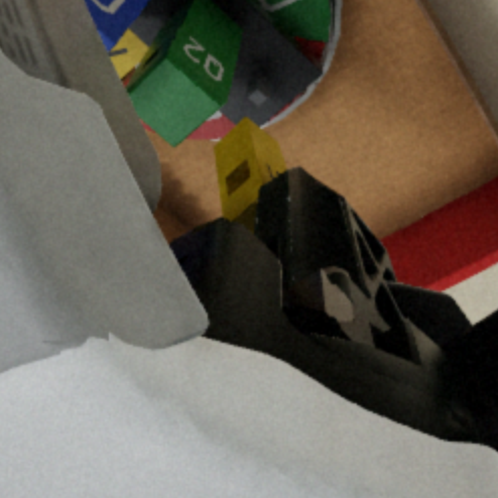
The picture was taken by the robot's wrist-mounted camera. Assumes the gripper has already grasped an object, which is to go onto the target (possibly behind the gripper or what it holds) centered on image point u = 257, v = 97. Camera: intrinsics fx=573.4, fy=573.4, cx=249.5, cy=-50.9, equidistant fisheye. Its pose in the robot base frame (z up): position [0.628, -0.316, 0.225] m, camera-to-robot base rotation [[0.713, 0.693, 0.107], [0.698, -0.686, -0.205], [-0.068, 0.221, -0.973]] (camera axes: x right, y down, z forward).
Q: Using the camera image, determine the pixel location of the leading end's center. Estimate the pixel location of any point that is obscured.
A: (246, 144)
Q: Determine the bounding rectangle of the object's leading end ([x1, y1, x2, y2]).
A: [213, 115, 278, 172]
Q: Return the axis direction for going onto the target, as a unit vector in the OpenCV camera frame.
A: [0.07, -0.22, 0.97]
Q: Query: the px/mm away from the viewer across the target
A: 2.5
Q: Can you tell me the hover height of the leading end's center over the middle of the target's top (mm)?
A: 35.7
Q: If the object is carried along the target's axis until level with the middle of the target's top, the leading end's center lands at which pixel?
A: (253, 91)
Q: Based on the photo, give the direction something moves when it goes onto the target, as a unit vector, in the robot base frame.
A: [0.00, 0.00, -1.00]
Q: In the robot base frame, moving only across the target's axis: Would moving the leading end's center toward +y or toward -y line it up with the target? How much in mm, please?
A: 0.8 mm -y
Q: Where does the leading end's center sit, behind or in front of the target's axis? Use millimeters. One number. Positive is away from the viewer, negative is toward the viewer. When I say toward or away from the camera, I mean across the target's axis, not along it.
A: -2.3
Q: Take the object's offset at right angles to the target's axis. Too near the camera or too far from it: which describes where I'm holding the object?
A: Too near the camera.
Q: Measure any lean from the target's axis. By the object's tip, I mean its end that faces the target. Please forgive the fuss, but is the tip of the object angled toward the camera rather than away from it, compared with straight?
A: No
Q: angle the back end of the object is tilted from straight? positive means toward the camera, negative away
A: +4°
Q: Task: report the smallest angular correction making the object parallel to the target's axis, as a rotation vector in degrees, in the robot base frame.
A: [10, -5, 0]
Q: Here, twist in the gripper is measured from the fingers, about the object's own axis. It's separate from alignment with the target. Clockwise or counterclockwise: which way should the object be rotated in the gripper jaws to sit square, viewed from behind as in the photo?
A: Clockwise
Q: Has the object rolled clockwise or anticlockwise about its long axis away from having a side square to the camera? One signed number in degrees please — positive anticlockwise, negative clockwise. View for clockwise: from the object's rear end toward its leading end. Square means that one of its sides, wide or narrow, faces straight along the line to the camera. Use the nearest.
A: 35
